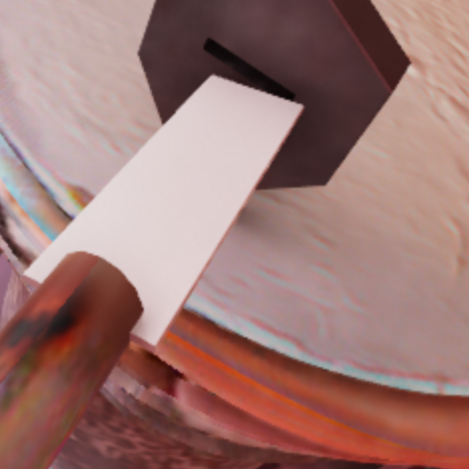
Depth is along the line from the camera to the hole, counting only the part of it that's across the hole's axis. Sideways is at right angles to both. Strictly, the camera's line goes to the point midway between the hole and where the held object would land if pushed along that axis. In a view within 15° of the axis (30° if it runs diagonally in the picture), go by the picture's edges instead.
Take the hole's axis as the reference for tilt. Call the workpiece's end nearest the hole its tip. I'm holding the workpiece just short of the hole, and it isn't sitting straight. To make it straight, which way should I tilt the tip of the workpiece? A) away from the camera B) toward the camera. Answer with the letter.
B
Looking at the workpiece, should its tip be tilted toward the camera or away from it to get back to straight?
toward
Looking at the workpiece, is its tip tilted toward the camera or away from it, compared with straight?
away
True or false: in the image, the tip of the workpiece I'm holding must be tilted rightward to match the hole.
True
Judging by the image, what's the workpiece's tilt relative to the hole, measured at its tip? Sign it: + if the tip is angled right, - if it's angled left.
-3°
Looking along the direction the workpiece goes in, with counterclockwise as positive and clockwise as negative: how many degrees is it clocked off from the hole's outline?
15°
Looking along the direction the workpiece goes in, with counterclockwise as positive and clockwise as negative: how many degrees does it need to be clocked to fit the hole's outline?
-15°
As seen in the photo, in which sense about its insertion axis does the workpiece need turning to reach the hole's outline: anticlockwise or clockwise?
clockwise
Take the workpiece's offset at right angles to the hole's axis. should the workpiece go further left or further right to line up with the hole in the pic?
further left
